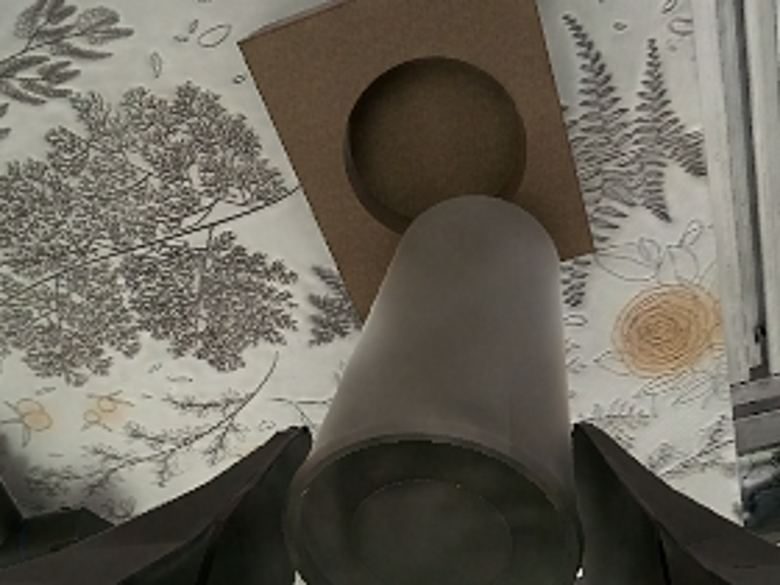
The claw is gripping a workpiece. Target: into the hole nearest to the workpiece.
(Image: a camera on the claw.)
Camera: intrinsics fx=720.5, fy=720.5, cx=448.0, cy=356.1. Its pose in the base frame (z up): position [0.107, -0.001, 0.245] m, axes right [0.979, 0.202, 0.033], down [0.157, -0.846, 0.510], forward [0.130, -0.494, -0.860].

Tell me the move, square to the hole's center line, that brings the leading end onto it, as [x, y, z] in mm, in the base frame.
[-18.6, 30.8, 0.0]
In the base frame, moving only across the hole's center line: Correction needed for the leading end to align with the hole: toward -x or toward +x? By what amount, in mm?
-x, 19 mm
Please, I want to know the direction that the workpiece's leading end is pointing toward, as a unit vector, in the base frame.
[0.13, 0.04, -0.99]
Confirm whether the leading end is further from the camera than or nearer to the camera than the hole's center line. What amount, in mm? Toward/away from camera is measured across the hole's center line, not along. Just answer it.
further, 35 mm
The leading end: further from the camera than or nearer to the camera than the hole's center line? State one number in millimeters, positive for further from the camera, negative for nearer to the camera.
35
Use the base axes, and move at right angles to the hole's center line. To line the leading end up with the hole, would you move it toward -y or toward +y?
+y
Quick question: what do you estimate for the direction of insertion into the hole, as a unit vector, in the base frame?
[0.00, 0.00, -1.00]
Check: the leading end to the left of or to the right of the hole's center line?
right
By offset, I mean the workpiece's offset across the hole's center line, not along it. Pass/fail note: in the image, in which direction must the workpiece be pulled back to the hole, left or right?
Left
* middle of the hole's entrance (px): (435, 155)
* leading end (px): (476, 273)
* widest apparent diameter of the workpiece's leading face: 163 px
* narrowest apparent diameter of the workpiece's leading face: 149 px
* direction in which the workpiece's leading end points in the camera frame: [0.10, -0.51, 0.85]
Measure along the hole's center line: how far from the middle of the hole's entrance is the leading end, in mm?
Hard to tell at this size: about 0 to 23 mm. A closer look would settle it.
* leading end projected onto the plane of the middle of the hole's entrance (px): (475, 264)
